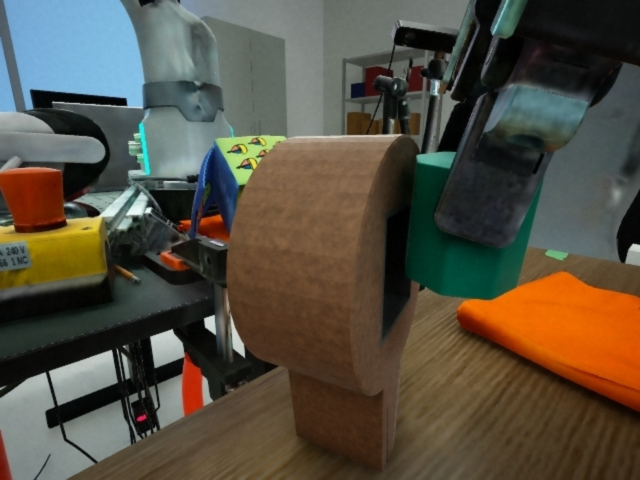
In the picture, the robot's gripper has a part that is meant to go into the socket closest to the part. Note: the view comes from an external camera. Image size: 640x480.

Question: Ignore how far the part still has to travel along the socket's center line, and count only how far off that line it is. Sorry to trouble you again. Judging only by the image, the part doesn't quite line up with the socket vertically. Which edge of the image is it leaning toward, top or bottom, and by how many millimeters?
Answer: Top, 18.7 mm
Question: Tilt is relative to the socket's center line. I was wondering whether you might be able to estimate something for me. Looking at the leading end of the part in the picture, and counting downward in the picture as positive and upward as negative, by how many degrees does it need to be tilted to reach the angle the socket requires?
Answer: -2°
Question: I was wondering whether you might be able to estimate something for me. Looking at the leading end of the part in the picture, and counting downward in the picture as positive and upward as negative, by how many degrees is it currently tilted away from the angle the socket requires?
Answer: +2°
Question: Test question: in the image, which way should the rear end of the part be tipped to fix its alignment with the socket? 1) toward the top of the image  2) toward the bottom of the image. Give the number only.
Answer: 2
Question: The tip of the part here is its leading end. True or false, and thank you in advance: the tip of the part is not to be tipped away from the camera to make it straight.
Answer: False
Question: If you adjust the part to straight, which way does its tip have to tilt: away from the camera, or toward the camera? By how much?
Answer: Away from the camera, 15 degrees
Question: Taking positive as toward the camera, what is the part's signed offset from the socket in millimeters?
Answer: +10.7 mm
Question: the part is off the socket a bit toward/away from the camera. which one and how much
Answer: toward, 10.7 mm
